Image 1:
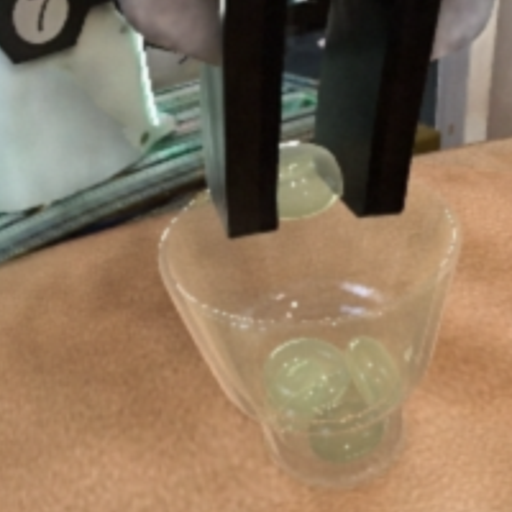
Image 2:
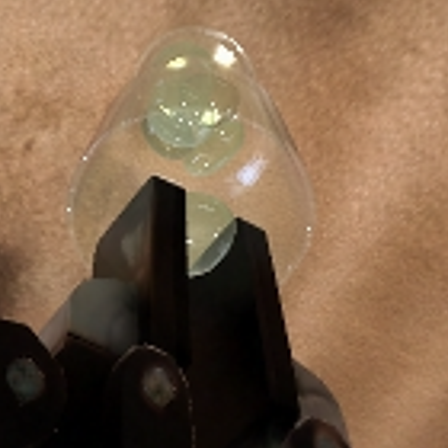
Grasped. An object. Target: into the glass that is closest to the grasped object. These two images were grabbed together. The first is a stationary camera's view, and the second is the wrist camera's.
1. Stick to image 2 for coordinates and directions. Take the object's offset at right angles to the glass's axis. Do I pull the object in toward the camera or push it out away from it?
Push it out away from the camera, 2.4 mm.
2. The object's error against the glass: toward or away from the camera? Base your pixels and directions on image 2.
Toward
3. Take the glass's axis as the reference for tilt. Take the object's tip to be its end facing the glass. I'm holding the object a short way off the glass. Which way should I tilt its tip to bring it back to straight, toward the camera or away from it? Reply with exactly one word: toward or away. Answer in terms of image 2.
away
